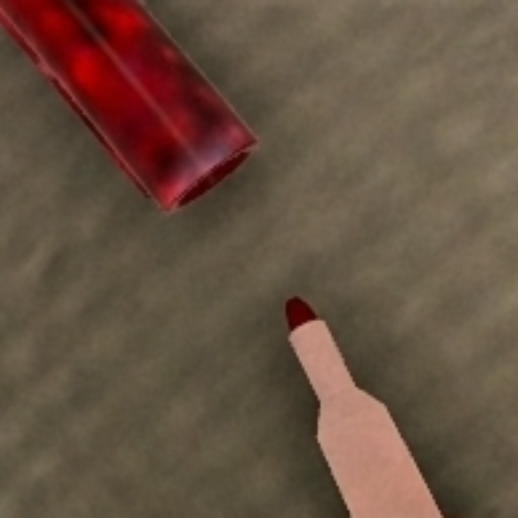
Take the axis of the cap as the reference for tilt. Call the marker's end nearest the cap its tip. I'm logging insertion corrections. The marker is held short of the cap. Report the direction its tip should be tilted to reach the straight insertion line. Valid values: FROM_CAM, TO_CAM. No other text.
TO_CAM
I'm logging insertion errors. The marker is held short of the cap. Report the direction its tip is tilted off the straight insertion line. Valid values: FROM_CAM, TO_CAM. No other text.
FROM_CAM
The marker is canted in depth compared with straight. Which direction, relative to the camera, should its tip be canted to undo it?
Toward the camera
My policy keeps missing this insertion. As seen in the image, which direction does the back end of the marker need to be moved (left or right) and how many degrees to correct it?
Right, 11 degrees
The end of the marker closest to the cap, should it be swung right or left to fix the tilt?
It should be swung left.
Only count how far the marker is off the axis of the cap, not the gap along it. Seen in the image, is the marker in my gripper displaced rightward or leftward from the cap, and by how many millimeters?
Leftward, 2 mm
